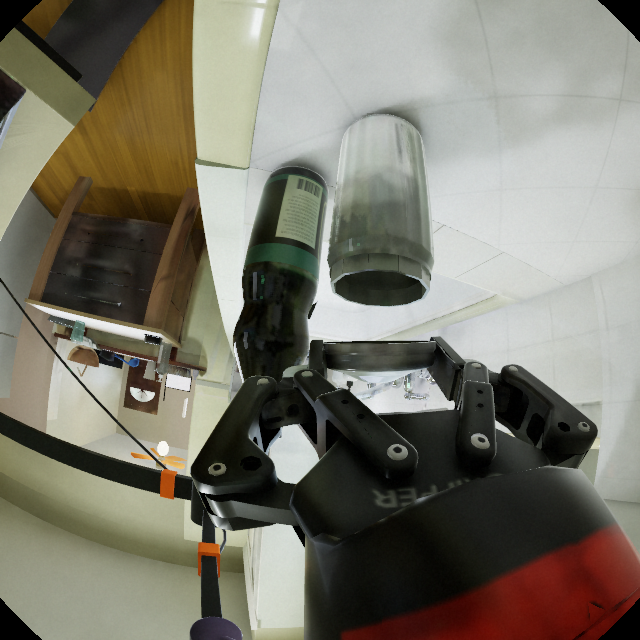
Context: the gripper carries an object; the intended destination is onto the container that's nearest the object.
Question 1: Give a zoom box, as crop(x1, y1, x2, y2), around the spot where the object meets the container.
crop(260, 240, 440, 420)
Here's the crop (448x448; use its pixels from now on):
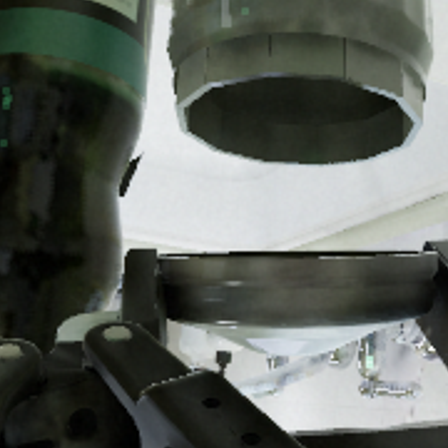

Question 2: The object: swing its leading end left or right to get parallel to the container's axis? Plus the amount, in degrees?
right, 5°

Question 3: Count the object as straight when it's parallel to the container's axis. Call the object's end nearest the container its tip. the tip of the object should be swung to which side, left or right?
right

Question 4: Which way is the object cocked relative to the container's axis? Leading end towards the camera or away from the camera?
towards
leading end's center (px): [292, 253]
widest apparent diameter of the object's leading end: 289 px
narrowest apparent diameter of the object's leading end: 8 px
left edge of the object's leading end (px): [148, 254]
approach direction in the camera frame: [0.12, -0.96, 0.25]
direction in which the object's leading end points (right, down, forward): [-0.01, -1.00, 0.05]
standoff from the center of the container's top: 31 mm
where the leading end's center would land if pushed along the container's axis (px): [300, 128]
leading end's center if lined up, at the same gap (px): [289, 253]
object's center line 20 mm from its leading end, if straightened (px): [285, 339]
